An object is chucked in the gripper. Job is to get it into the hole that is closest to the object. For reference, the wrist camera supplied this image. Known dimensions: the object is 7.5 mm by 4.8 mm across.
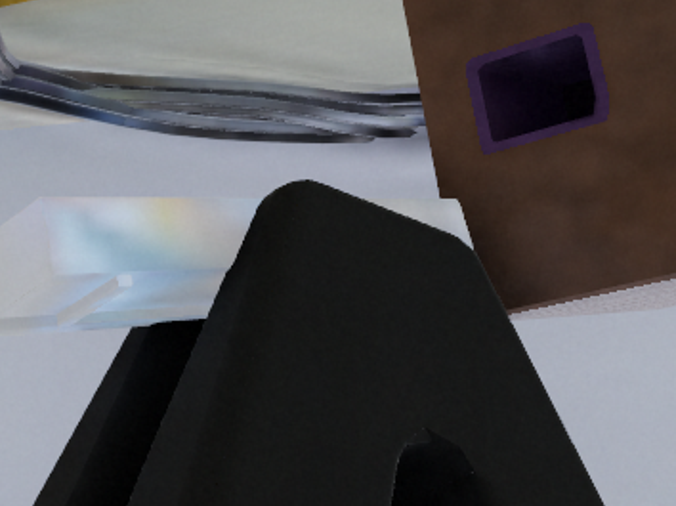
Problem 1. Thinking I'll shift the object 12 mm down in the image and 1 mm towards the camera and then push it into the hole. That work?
No. That move goes the wrong way. Swing the object's back end 4° up in the image and 13° towards the camera, pivoting on its leading end. Roll it 9° clockwise, as seen from its back end. Move the object 12 mm up in the image and 1 mm towards the camera. Then slide it straight in.
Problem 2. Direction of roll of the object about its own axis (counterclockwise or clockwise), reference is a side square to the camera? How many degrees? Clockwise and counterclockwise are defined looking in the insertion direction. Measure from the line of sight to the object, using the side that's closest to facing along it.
Counterclockwise, 19°
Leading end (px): (436, 252)
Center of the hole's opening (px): (536, 88)
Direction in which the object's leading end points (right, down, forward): [0.71, 0.11, 0.70]
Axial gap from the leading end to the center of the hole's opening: 10 mm
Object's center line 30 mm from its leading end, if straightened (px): (125, 248)
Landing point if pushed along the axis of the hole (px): (508, 253)
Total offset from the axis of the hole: 12 mm
